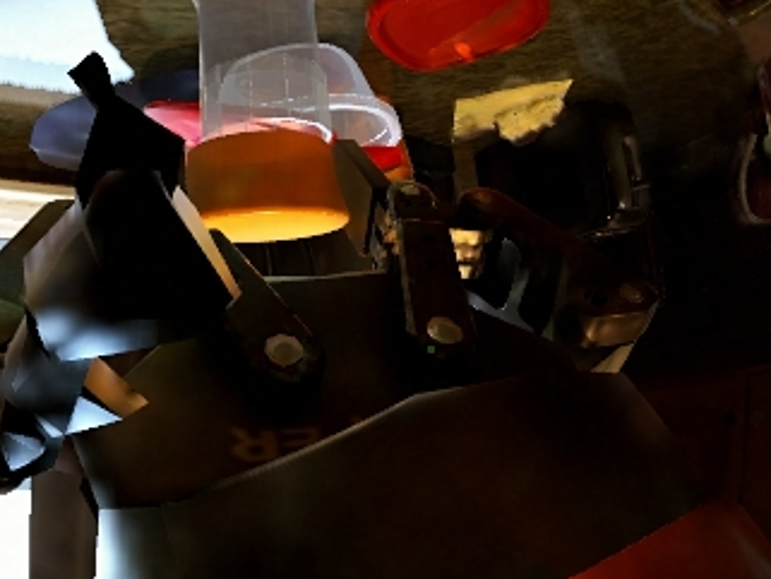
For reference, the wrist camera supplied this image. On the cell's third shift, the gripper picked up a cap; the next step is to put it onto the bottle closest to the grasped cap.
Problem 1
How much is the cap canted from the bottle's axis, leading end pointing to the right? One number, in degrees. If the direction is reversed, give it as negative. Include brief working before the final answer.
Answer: Leading end at (258, 154)
20 mm back along its center line: (262, 218)
If it were straight, that would be at (261, 218)
The difference has a component of 0.6 px to the right
At about 3.33 px/mm, that's 0.6 / 3.33 = 0.2 mm
Its back end leans asin(0.2 / 20) = 1° that way, so its leading end points to the left
Answer: -1
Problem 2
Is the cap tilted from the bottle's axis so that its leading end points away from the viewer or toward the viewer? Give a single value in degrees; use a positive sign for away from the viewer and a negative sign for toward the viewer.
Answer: 0
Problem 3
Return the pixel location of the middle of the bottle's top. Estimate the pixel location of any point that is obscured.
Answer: (266, 142)
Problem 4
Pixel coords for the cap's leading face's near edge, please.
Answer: (256, 130)
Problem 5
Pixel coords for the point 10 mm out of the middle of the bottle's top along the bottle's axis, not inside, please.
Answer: (268, 173)
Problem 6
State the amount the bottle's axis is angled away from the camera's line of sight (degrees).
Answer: 71 deg
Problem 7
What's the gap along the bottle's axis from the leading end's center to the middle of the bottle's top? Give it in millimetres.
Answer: 2.9 mm
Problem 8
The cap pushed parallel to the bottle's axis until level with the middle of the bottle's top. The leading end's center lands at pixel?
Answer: (258, 146)
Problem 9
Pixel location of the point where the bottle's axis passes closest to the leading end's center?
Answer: (267, 151)
